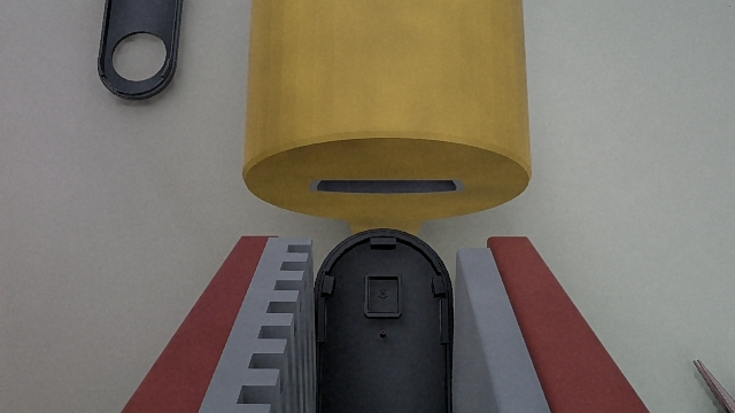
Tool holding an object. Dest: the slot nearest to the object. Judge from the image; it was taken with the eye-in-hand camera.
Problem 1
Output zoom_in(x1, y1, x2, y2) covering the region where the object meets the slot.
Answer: zoom_in(200, 53, 560, 413)
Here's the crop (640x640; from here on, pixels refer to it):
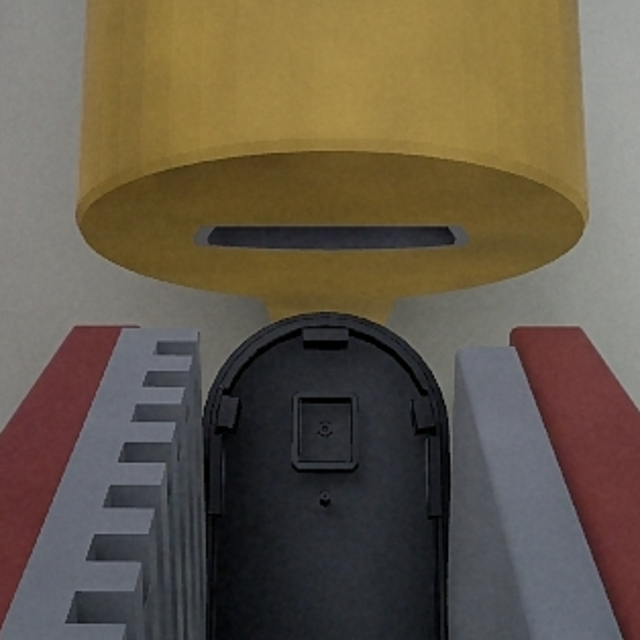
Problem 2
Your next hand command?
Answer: Move the object 4.6 mm farther from the camera. Then push it straight in.
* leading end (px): (325, 311)
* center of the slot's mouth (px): (331, 238)
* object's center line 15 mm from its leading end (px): (324, 571)
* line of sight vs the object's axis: 74.6°
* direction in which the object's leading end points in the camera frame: [0.01, -0.96, 0.29]
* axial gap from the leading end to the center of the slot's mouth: 5.9 mm
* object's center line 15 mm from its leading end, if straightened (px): (325, 572)
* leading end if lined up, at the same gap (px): (331, 329)
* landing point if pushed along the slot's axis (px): (325, 216)
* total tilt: 1.4°
